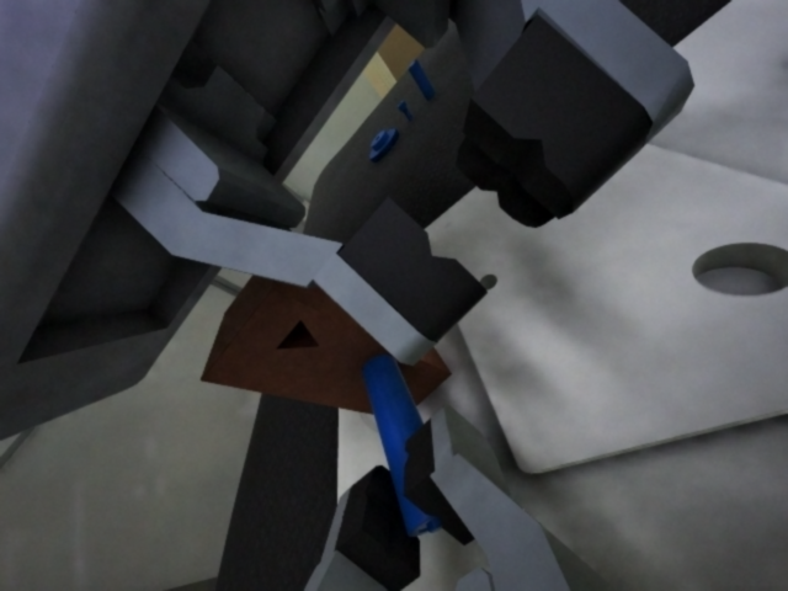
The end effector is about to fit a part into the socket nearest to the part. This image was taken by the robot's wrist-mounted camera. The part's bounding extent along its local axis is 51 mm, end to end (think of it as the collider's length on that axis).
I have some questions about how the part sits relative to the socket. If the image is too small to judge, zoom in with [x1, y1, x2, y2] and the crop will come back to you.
[310, 310, 450, 450]
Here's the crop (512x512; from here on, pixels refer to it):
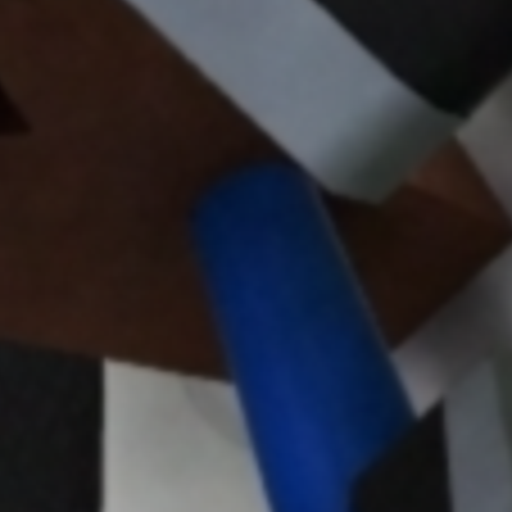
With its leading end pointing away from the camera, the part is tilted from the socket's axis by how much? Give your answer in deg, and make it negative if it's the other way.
1
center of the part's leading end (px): [253, 207]
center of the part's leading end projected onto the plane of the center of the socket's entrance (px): [248, 194]
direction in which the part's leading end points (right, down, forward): [-0.33, -0.53, 0.78]
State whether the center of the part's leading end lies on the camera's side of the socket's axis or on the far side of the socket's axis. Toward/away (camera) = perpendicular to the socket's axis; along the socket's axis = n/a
camera's side
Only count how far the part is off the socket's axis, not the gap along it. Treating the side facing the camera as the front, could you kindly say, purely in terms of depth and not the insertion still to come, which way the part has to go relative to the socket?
Toward the back
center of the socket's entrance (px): [255, 214]
